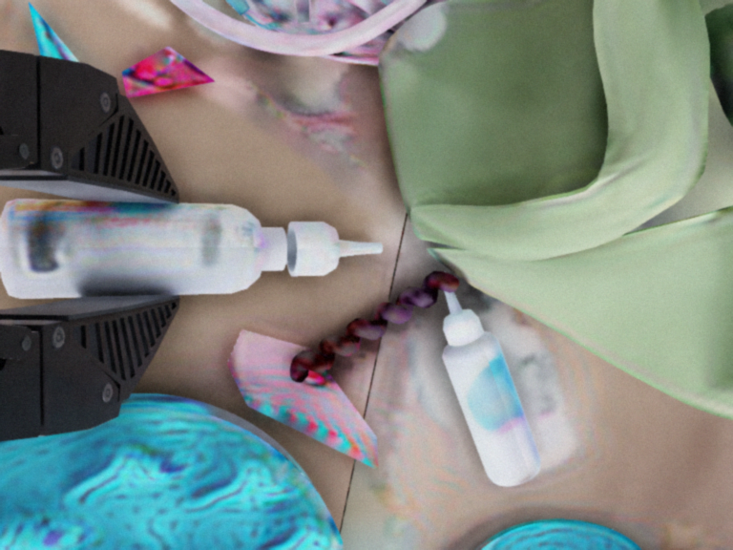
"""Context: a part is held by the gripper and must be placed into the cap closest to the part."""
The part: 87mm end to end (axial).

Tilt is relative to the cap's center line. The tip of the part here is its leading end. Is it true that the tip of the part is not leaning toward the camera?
Yes
